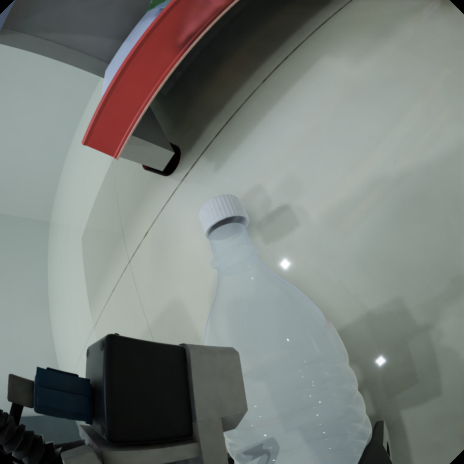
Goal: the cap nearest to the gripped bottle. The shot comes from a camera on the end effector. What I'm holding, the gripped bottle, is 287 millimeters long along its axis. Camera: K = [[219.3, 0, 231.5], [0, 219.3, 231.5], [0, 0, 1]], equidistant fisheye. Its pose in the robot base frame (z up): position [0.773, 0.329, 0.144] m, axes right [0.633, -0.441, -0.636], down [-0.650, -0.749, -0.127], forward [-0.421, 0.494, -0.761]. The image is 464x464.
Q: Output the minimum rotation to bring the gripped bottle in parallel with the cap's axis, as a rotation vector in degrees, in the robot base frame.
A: [4, -1, 0]

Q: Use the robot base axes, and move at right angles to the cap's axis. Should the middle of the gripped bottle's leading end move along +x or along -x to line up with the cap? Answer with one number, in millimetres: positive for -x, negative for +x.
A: -3

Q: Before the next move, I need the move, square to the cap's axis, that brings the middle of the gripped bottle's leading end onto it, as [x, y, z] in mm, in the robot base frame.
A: [3.3, -0.5, 1.8]

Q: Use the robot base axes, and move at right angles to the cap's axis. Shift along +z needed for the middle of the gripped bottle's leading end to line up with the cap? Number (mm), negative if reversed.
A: +2

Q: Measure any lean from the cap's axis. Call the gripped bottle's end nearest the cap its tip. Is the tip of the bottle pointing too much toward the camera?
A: No

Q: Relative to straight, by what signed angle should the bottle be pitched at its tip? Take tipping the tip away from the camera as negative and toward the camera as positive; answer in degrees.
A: +3°

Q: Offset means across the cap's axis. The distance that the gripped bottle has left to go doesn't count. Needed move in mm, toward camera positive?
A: 3 mm

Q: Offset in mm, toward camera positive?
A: -3 mm

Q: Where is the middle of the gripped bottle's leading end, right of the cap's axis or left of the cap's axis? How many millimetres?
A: left, 2 mm

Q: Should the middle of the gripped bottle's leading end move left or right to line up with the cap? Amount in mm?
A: right, 2 mm
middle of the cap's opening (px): [228, 228]
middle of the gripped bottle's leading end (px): [227, 234]
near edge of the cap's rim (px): [224, 218]
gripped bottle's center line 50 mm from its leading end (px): [252, 306]
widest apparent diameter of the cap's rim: 42 px
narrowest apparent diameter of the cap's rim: 19 px
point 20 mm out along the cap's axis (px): [239, 255]
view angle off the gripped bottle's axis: 62 deg
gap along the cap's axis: 2 mm
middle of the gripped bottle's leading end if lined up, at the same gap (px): [228, 230]
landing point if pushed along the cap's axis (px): [226, 231]
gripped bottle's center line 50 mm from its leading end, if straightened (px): [256, 306]
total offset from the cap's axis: 4 mm
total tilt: 4 deg
